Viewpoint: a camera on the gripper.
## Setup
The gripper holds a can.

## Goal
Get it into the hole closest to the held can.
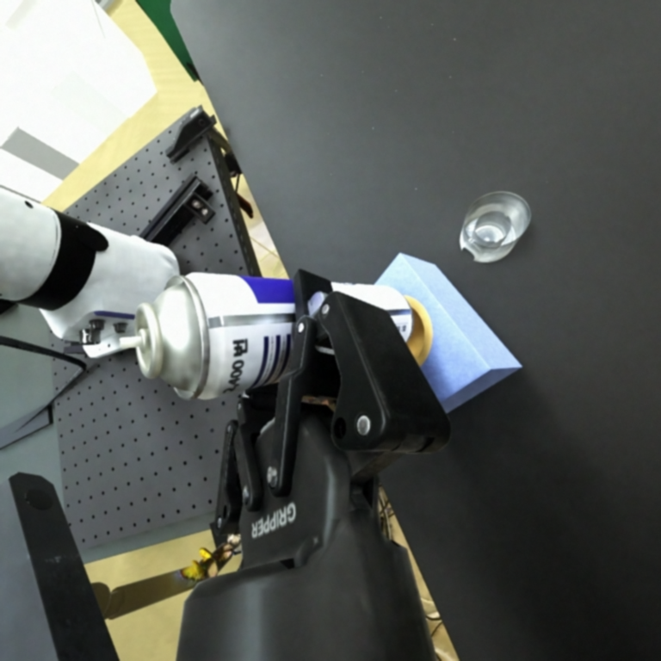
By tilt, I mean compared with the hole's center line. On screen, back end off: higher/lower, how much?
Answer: Lower, 6°

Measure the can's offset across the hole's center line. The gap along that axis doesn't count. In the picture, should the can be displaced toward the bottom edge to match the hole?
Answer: Yes

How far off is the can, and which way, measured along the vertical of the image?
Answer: 12.3 mm toward the top

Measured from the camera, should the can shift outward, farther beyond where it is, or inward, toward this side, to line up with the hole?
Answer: Outward

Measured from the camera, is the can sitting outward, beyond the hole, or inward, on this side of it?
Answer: Inward

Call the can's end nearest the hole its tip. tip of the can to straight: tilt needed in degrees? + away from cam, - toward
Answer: -9°
